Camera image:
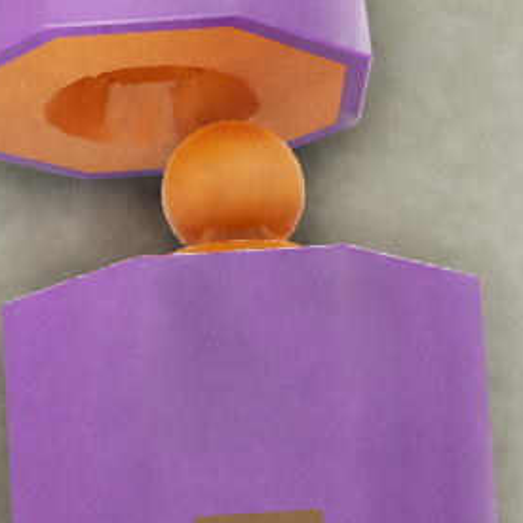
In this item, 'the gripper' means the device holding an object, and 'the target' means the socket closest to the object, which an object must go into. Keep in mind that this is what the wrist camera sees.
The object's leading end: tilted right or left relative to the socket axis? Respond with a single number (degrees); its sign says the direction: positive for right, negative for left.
1
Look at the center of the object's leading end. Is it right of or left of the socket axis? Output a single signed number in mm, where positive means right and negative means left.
5.8
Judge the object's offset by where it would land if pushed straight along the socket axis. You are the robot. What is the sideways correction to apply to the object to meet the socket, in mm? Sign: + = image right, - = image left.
-5.8 mm
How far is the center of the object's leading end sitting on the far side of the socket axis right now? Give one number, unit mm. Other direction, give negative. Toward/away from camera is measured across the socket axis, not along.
-2.3
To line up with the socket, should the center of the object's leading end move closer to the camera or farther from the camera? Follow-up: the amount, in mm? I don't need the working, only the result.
farther, 2.3 mm
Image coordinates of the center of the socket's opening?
x=153, y=105
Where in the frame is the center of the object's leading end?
x=229, y=125
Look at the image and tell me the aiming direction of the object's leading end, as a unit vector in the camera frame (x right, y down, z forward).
[-0.06, -0.94, 0.33]
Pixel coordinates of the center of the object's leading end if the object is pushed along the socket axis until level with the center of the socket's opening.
x=226, y=90
